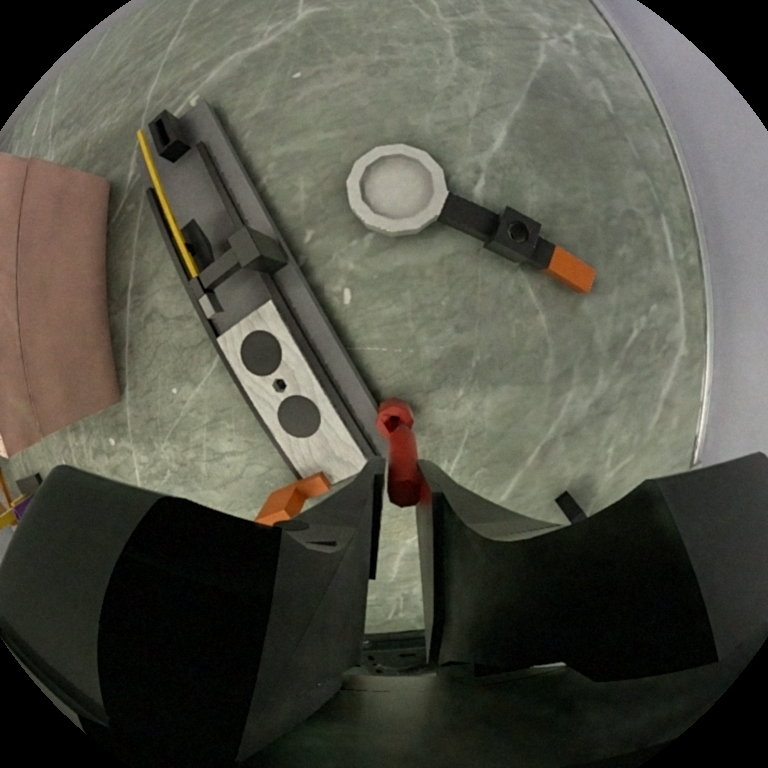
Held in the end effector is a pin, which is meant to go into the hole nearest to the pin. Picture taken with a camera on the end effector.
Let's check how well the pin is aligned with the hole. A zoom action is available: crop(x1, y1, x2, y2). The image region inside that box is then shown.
crop(380, 370, 480, 470)
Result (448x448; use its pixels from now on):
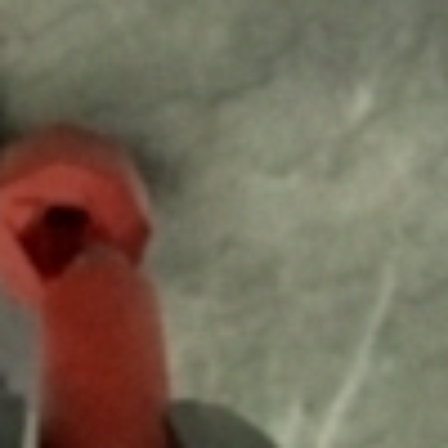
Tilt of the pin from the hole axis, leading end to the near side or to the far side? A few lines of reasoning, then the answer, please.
If it were straight, the pin would be seen about 22° from end-on
It's seen about 25° from end-on
Its rear end leans 25 - 22 = 3° to the far side, so its leading end points to the near side
Answer: near side
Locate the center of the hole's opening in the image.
(66, 241)
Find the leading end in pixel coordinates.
(100, 258)
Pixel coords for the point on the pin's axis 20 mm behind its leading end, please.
(104, 344)
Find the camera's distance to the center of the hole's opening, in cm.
15.9 cm
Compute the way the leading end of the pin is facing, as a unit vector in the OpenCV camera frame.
[0.03, -0.29, 0.96]
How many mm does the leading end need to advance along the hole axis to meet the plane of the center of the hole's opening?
1.2 mm
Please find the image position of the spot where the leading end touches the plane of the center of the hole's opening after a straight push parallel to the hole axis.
(100, 255)
